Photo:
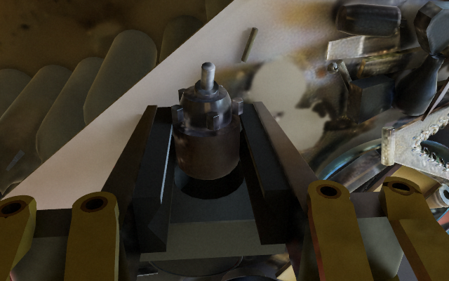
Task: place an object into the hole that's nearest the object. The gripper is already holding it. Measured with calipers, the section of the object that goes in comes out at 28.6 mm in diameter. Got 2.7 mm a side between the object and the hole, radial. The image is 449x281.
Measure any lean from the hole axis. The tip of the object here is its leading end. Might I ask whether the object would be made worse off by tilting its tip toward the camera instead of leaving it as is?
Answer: Yes
